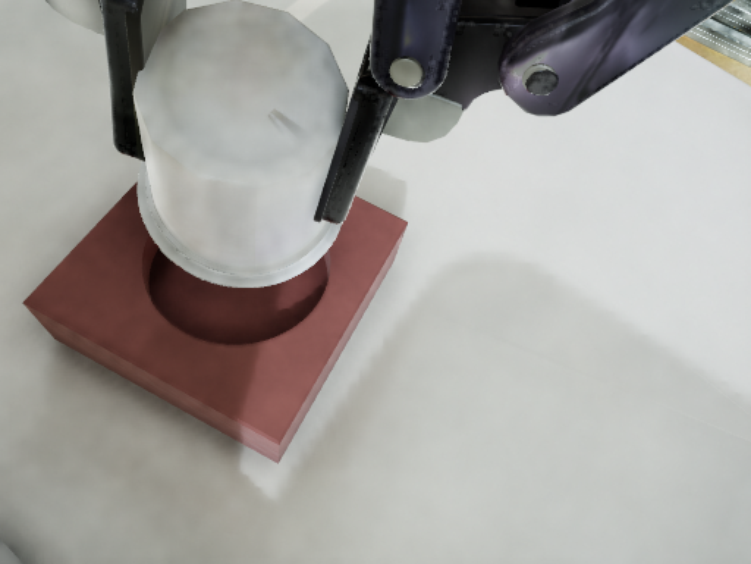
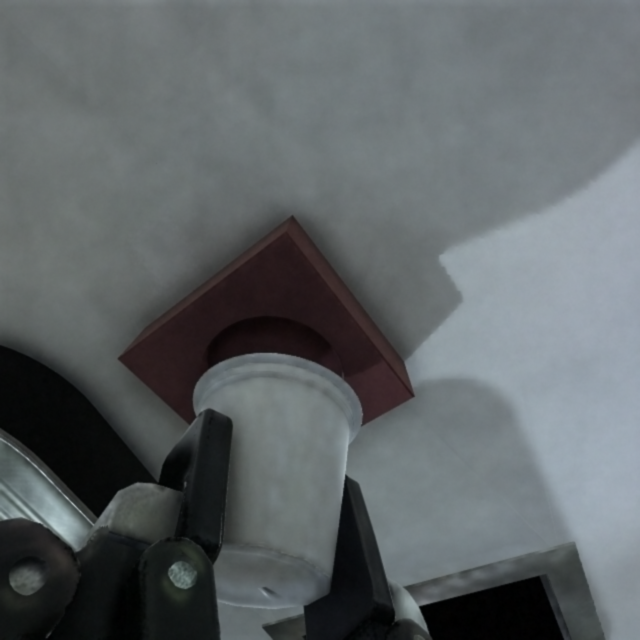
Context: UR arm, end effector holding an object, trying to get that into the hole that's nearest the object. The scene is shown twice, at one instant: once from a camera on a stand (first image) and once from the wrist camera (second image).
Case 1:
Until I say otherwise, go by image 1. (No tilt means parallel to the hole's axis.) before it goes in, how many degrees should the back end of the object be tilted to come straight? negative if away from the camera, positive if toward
-14°
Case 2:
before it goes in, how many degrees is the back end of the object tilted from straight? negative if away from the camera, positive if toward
+14°
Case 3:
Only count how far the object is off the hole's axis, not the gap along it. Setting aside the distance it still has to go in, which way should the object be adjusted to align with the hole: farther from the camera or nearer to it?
Nearer
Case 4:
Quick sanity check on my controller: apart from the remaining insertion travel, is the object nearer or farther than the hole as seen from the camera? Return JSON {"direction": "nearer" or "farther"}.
{"direction": "farther"}
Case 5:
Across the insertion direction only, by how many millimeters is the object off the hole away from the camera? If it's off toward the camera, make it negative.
+6 mm
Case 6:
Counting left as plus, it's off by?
-3 mm
